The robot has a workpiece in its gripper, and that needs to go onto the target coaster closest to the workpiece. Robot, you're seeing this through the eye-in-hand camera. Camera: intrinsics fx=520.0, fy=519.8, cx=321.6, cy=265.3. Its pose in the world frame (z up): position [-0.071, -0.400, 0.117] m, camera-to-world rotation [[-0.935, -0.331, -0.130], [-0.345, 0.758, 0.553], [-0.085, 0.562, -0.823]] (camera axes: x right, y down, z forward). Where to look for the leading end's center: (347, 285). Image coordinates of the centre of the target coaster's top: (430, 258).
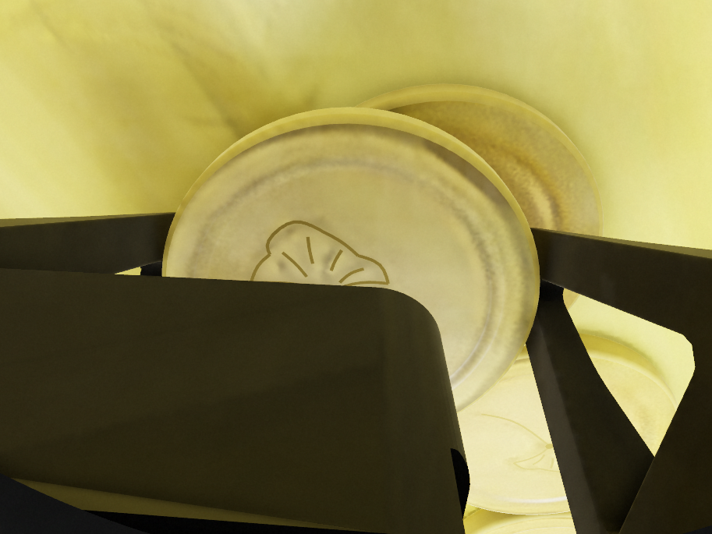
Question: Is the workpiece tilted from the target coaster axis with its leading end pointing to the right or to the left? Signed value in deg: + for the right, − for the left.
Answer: -1
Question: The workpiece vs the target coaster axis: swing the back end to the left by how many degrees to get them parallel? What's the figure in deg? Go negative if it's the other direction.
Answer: 1
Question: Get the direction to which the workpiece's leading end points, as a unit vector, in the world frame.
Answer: [-0.03, 0.11, -0.99]
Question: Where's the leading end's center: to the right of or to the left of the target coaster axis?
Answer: Left
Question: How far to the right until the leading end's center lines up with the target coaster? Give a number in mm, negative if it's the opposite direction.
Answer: 20
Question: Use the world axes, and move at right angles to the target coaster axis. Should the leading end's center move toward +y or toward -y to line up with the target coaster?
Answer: -y
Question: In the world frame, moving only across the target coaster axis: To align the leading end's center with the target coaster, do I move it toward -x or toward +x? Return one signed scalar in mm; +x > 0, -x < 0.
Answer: -19
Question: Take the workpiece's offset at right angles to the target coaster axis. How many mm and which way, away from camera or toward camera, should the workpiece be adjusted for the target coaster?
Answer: 2 mm away from the camera.
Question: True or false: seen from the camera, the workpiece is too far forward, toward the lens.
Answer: True
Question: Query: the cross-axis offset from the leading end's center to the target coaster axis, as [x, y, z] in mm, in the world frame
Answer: [-18.6, -6.9, 0.0]
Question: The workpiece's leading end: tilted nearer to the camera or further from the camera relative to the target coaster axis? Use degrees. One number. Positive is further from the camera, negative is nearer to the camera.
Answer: 6
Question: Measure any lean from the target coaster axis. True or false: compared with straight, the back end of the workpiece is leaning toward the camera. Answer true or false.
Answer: true
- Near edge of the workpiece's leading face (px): (331, 106)
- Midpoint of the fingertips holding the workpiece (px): (349, 246)
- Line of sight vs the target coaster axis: 34°
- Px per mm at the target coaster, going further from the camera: 3.4
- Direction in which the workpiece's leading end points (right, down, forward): [0.07, -0.47, 0.88]
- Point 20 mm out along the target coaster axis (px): (438, 310)
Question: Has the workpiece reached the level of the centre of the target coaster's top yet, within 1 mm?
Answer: No
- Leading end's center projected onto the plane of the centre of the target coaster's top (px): (349, 254)
